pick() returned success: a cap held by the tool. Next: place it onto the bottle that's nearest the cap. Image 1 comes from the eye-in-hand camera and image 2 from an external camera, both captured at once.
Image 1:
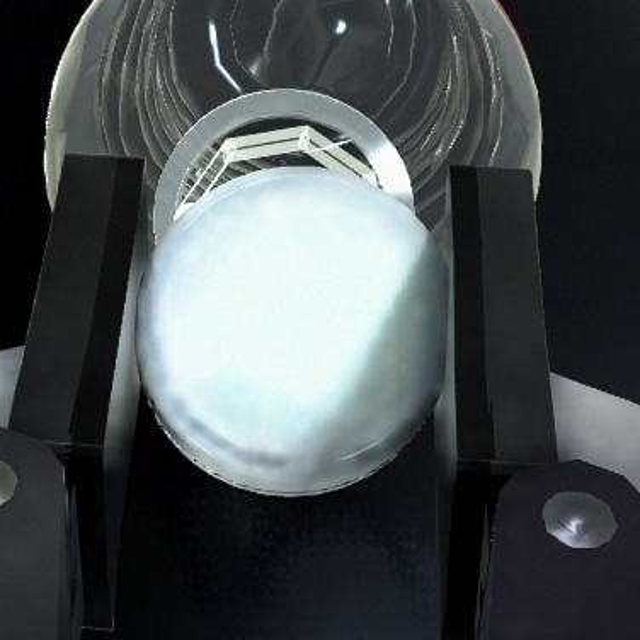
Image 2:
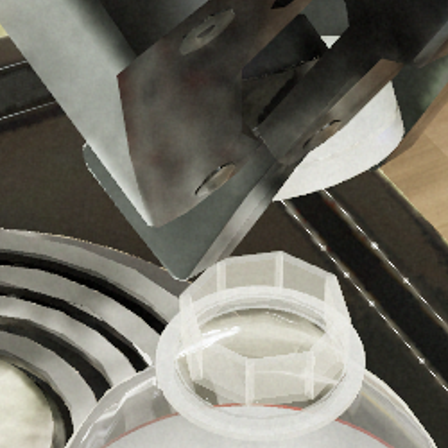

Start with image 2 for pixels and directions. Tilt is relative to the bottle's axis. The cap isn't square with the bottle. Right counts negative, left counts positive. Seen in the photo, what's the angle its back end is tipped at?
18°
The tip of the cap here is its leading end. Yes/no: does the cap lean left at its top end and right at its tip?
yes
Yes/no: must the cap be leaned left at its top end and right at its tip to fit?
no
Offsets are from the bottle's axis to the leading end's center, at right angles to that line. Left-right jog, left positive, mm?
3.6 mm
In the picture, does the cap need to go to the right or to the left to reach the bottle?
It needs to go to the left.
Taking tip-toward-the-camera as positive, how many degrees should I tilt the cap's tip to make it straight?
-20 degrees
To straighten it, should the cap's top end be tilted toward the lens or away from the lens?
Toward the lens, 20 degrees.
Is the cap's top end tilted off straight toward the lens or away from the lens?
Away from the lens, 20 degrees.
